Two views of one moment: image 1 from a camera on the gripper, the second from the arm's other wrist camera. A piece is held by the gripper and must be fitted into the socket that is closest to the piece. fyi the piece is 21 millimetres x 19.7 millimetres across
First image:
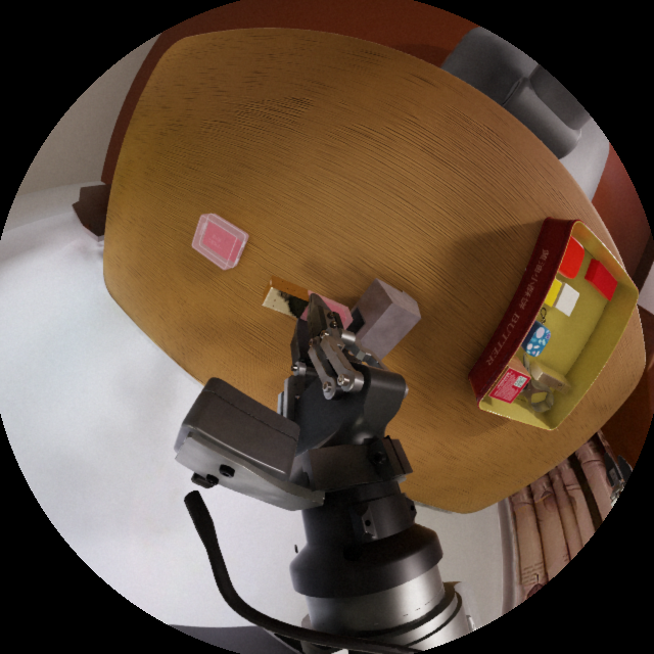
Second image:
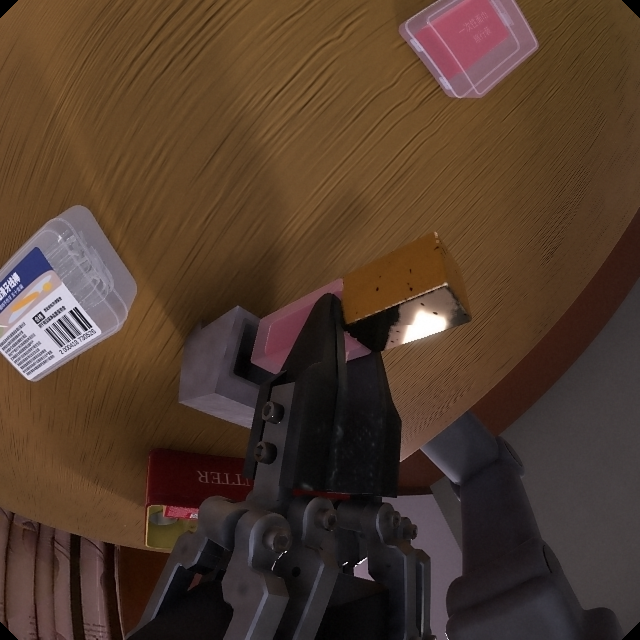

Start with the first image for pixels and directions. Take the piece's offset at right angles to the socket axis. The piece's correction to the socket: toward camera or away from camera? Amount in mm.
Toward camera, 2 mm.

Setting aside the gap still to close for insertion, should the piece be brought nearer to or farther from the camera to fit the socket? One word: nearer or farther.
nearer

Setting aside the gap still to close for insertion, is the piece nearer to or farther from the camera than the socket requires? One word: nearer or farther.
farther
